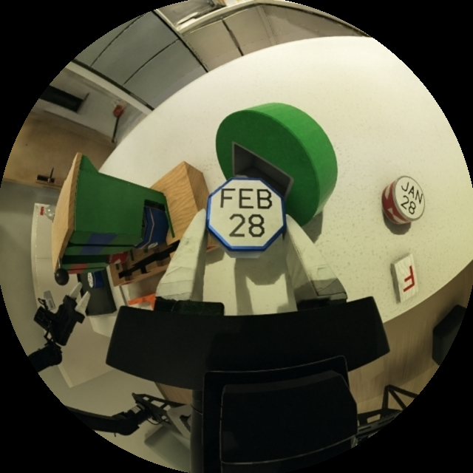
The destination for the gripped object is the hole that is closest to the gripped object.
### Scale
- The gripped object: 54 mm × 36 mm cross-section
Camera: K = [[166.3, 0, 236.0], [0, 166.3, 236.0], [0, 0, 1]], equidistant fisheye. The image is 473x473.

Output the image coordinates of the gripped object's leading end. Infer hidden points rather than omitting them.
(268, 198)
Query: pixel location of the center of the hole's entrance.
(257, 176)
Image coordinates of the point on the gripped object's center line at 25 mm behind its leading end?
(247, 218)
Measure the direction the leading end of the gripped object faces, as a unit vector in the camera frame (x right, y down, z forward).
[0.71, -0.68, 0.18]
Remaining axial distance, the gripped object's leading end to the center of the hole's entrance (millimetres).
3.6 mm
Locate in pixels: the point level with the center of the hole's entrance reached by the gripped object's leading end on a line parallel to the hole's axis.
(271, 196)
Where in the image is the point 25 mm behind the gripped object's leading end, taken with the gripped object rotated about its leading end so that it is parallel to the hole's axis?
(247, 216)
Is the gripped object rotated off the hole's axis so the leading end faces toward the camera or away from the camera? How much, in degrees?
6 deg toward
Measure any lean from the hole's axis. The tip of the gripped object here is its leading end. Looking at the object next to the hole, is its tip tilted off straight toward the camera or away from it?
Its tip is tilted off toward the camera.
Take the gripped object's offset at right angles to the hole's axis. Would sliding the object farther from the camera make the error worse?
Yes
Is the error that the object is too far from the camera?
Yes
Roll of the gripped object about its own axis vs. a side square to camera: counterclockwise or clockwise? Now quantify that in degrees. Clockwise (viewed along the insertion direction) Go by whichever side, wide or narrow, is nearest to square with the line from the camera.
13 deg counterclockwise
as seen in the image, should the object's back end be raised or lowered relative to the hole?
it should be raised.
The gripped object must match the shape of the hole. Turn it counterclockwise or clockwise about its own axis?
Counterclockwise
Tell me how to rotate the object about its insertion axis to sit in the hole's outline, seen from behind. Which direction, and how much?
Counterclockwise, 7 degrees
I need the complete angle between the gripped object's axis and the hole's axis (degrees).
7
